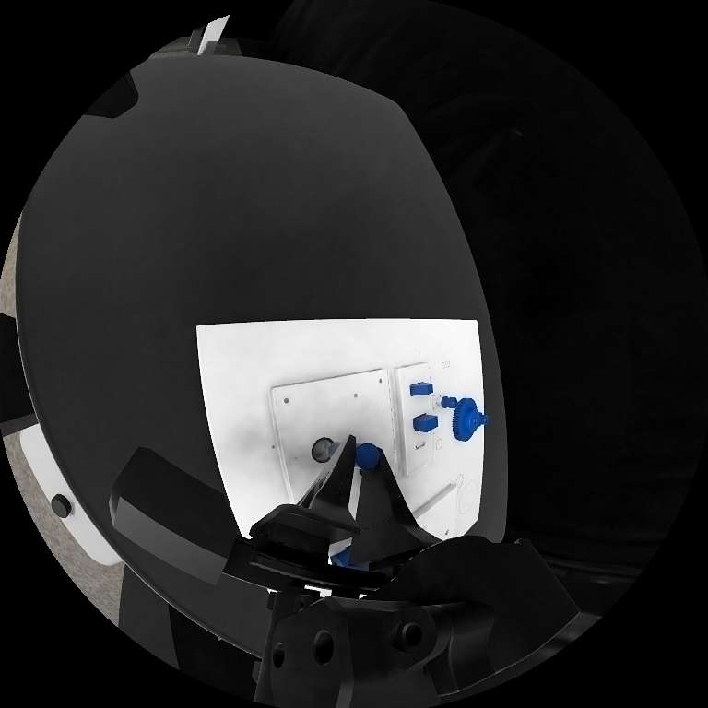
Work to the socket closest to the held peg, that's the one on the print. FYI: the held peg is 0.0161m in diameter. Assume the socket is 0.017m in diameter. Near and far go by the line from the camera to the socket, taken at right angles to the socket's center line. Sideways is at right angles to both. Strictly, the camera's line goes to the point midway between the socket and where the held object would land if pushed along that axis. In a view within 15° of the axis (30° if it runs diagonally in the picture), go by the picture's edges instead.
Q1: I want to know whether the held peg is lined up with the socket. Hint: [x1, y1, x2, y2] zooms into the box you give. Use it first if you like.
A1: [300, 390, 410, 500]
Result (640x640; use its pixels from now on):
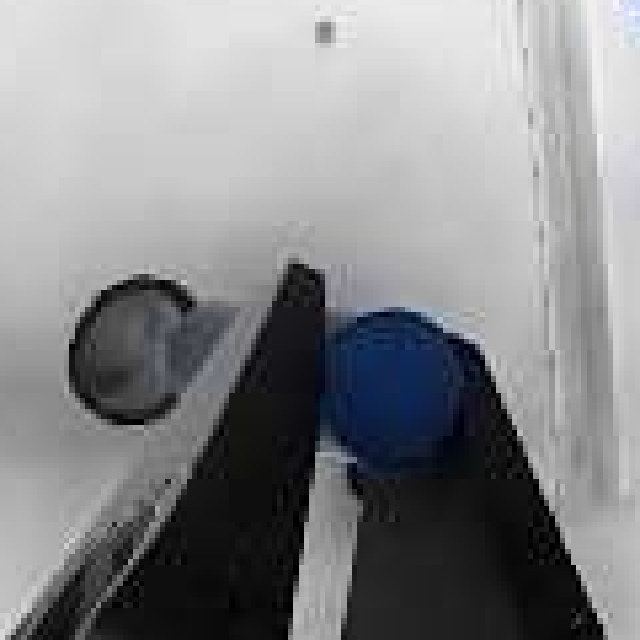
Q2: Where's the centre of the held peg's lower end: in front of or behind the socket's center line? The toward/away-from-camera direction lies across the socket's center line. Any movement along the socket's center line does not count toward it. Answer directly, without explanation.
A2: Behind
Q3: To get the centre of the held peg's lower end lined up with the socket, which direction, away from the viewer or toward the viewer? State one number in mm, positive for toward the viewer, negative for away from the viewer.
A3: +2.8
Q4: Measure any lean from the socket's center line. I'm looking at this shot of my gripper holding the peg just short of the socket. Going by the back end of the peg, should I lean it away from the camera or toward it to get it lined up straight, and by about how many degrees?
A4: Away from the camera, 17.3°
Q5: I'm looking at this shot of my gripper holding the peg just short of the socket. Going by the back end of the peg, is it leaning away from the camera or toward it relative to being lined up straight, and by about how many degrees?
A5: Toward the camera, 17.3°
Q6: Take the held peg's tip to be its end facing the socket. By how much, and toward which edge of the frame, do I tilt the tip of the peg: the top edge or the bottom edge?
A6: 4.6° toward the top edge
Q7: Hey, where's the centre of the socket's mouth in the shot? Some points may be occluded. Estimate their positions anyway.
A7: (138, 352)
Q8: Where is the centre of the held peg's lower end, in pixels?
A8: (224, 359)
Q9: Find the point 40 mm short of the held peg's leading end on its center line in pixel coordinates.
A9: (354, 382)
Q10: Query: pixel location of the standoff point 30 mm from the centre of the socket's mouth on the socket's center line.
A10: (262, 415)
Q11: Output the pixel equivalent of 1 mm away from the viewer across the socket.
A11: 6.1
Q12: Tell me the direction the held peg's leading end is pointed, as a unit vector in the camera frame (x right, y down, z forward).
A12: [-0.39, 0.29, 0.87]
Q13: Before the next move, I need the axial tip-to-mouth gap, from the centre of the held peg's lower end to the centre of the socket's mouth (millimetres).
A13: 14.5 mm
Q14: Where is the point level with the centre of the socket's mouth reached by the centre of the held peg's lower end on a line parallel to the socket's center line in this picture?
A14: (167, 332)
